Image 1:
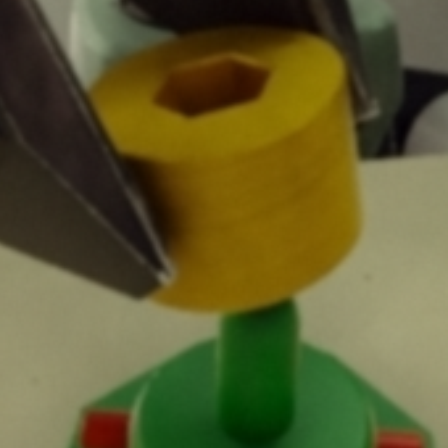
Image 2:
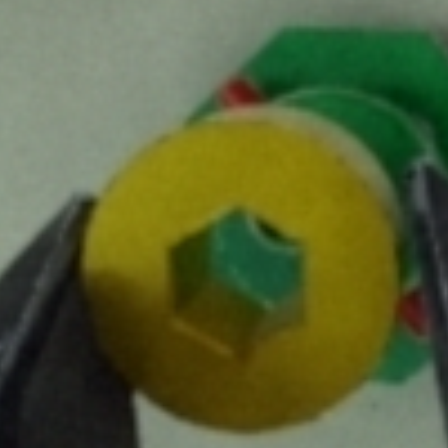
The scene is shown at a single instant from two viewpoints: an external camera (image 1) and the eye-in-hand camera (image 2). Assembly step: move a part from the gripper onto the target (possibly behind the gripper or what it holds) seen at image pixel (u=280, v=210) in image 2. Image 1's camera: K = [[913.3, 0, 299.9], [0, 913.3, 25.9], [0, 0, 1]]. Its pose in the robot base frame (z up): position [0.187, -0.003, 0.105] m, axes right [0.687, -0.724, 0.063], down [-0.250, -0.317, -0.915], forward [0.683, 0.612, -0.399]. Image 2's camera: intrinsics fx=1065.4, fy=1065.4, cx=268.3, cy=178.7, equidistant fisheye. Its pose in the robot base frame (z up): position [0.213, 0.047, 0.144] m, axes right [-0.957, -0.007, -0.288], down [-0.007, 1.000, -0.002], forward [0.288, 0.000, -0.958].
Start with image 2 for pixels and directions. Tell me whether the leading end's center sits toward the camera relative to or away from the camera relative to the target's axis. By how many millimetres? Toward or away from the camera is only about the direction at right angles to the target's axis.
toward, 0.3 mm

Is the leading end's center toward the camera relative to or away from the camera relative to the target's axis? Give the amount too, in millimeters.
toward, 0.3 mm

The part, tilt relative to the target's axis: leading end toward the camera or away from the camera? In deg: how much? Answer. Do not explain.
away, 7°

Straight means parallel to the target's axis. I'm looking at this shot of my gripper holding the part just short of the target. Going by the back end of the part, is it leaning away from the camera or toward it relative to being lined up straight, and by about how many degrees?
Toward the camera, 7°

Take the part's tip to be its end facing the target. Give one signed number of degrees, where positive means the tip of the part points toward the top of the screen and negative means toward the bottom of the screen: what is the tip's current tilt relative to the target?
9

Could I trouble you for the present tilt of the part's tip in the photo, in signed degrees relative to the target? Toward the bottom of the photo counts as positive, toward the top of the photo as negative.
-9°

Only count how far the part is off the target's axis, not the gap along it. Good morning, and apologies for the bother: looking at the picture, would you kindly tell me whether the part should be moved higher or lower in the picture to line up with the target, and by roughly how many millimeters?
Higher, by 3.0 mm

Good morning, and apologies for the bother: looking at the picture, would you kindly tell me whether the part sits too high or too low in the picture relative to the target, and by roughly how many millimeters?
Too low, by 3.0 mm

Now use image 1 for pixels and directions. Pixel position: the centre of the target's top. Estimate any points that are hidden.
(261, 291)

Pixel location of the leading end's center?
(240, 226)

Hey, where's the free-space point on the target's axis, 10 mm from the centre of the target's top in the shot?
(266, 213)

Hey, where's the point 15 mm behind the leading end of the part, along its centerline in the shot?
(215, 101)

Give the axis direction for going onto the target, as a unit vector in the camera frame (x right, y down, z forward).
[-0.06, 0.91, 0.40]

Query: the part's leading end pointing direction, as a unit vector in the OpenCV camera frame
[0.13, 0.90, 0.41]

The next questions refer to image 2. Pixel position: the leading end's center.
(267, 243)

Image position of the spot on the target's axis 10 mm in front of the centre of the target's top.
(250, 213)

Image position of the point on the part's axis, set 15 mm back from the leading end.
(241, 277)

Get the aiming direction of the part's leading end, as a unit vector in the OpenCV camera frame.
[0.14, -0.13, 0.98]

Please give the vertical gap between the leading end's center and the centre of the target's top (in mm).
7.2 mm

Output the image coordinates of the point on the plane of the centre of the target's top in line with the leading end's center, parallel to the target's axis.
(288, 239)

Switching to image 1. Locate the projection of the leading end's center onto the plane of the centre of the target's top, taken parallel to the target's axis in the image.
(237, 281)

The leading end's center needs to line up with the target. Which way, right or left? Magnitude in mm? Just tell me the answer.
right, 2.6 mm

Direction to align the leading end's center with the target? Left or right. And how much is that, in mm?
right, 2.6 mm
